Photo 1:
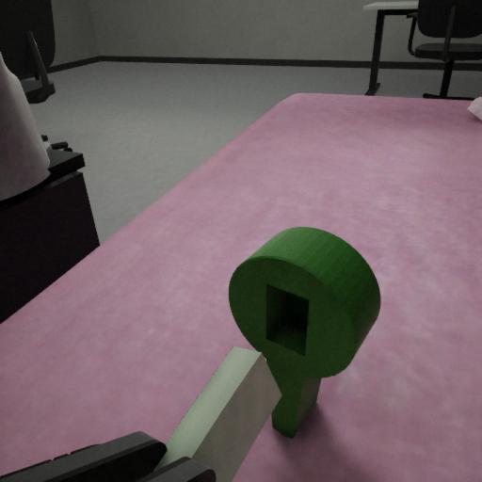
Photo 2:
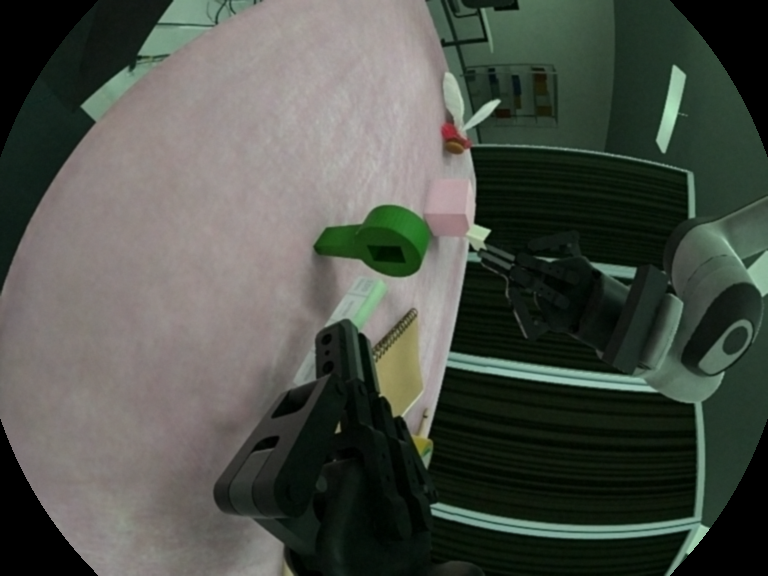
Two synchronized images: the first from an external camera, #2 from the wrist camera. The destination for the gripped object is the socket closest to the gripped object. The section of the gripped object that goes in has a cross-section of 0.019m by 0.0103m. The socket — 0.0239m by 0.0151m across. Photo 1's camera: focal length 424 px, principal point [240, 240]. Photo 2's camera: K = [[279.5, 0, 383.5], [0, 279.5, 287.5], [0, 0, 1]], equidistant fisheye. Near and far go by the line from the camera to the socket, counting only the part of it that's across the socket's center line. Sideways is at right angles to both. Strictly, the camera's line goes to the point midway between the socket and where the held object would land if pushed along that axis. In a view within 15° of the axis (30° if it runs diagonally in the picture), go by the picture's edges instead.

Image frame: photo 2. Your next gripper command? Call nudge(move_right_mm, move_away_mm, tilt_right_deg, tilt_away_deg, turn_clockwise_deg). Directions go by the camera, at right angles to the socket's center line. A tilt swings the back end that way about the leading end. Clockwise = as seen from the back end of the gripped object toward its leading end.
nudge(-0.1, -3.3, 7, -9, 15)
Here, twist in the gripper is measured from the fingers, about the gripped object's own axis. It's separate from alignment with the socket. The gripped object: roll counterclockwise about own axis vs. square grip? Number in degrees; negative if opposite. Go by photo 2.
+6
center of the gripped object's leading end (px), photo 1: [258, 371]
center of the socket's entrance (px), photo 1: [286, 320]
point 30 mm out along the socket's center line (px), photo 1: [232, 382]
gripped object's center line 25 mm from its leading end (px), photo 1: [211, 450]
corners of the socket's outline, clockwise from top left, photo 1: [266, 283], [309, 300], [305, 356], [266, 338]
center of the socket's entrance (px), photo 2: [386, 254]
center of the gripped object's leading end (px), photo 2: [373, 281]
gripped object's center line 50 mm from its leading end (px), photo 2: [329, 351]
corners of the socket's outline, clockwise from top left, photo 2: [366, 245], [400, 246], [406, 263], [373, 261]
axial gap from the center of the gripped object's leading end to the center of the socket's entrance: 21.3 mm
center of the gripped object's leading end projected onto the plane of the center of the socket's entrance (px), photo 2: [385, 257]
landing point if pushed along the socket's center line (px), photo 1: [293, 328]
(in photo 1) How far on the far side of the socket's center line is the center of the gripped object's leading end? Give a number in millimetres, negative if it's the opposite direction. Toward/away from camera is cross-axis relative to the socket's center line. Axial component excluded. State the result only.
+0.4
